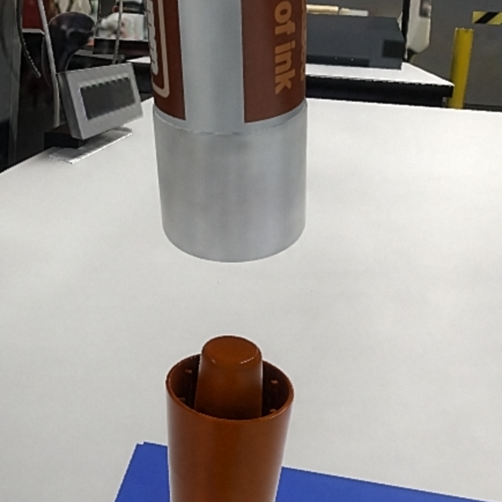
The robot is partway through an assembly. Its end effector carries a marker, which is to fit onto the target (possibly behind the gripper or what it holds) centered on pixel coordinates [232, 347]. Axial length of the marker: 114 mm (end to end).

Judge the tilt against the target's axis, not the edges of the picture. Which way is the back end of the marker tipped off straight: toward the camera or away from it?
The back end is tipped toward the camera.

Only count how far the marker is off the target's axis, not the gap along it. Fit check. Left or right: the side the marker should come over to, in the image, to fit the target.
Right

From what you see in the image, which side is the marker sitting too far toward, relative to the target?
The left

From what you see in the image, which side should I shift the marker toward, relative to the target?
The right

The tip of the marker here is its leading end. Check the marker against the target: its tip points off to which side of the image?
Right

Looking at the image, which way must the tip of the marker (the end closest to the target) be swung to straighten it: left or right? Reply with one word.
left

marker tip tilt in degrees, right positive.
5.0

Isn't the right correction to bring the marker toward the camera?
No

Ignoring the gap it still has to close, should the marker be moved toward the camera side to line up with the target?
No

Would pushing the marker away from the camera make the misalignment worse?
No
